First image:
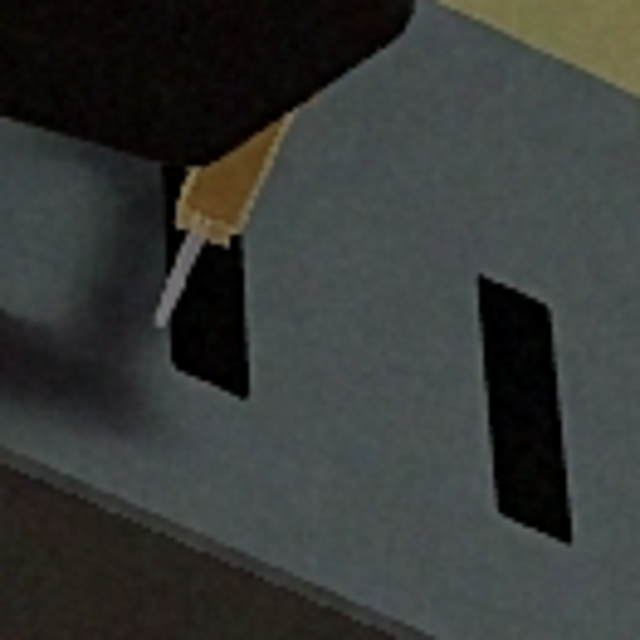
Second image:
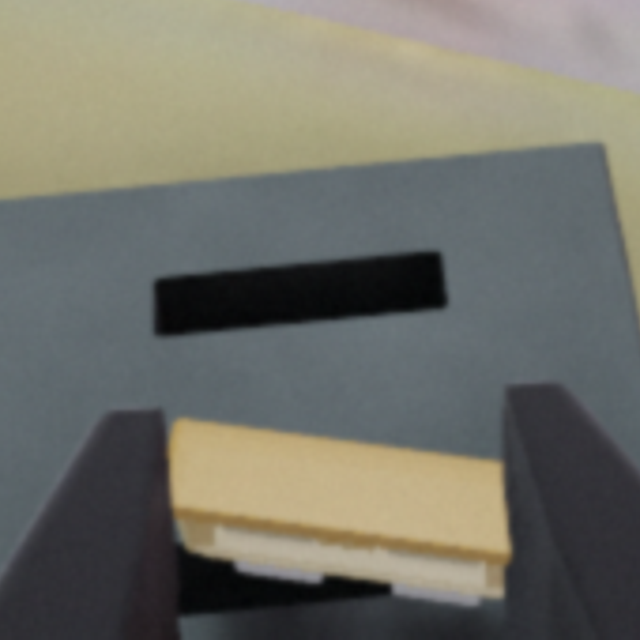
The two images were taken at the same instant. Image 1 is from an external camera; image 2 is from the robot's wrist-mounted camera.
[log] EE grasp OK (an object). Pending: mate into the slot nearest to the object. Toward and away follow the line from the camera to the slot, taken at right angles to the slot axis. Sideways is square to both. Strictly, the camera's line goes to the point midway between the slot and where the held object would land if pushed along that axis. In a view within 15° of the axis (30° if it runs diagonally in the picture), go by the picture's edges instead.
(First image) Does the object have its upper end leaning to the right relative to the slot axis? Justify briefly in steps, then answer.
Leading end at (186,249)
10 mm back along its center line: (258,88)
If it were straight, that would be at (294,102)
The difference has a component of 36.7 px to the left
At about 21.21 px/mm, that's 36.7 / 21.21 = 1.7 mm
Its upper end leans asin(1.7 / 10) = 10° that way, so its leading end points to the right
Final answer: no
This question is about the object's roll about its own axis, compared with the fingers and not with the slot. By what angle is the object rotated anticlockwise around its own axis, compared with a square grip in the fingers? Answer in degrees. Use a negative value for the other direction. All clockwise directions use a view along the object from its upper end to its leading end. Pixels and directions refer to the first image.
-12
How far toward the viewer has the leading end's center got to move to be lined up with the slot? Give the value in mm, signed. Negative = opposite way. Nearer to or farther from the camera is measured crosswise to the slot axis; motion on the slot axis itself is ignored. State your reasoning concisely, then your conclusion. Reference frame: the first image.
The first image: leading end at (186,249), slot at (205,262)
The second image: leading end at (357,584), slot at (318,565)
Let g be the gap along the axis, d the offset away from the first image's camera, and s the offset to the right in the first image
s ≈ -1.1 mm
In the first image it looks 0.0 mm out along the axis: 0.86 g + 0.51 d = 0.0
In the second image it looks 2.1 mm across the axis (right is positive): -0.9 d + 0.44 s = 2.1
Solving: g = 1.7 mm, d = -2.9 mm
Final answer: -2.9
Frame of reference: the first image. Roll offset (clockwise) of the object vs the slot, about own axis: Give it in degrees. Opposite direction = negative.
13
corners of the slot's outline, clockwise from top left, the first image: (161,127), (237,162), (250,402), (171,366)
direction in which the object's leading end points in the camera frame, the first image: [-0.34, 0.73, 0.59]
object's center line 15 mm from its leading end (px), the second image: (346,503)
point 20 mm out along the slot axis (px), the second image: (294,384)
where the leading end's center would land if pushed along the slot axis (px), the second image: (359,597)
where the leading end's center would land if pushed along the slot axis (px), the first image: (168,273)
